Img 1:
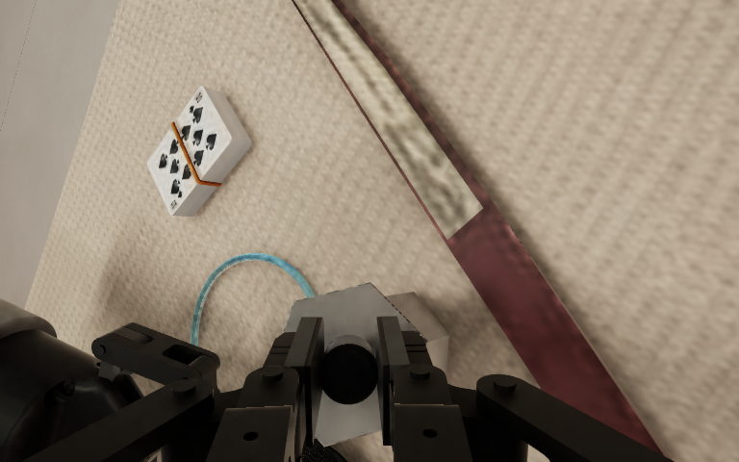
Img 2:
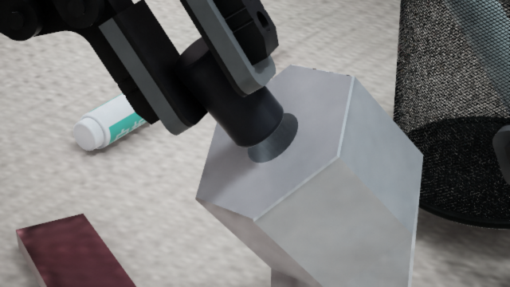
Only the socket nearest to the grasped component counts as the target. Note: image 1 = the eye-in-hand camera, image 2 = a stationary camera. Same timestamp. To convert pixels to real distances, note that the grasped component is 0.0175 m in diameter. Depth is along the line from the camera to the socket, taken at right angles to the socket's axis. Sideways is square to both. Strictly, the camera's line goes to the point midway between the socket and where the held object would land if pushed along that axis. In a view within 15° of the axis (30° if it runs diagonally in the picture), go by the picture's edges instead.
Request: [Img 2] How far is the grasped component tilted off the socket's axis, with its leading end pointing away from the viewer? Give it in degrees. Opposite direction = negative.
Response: -9
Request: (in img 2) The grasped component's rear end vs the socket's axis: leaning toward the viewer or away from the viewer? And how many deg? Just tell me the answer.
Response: Away, 9 degrees
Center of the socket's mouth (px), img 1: x=348, y=360
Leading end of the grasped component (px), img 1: x=349, y=359
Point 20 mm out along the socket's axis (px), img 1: x=347, y=357
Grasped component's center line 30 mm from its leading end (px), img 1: x=348, y=373
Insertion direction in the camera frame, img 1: [-0.03, 0.30, 0.95]
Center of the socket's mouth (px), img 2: x=272, y=137
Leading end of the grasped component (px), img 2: x=262, y=128
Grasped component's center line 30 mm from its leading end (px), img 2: x=199, y=54
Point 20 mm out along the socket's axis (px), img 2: x=232, y=96
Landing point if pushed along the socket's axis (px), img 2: x=271, y=138
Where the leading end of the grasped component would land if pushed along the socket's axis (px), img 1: x=349, y=359
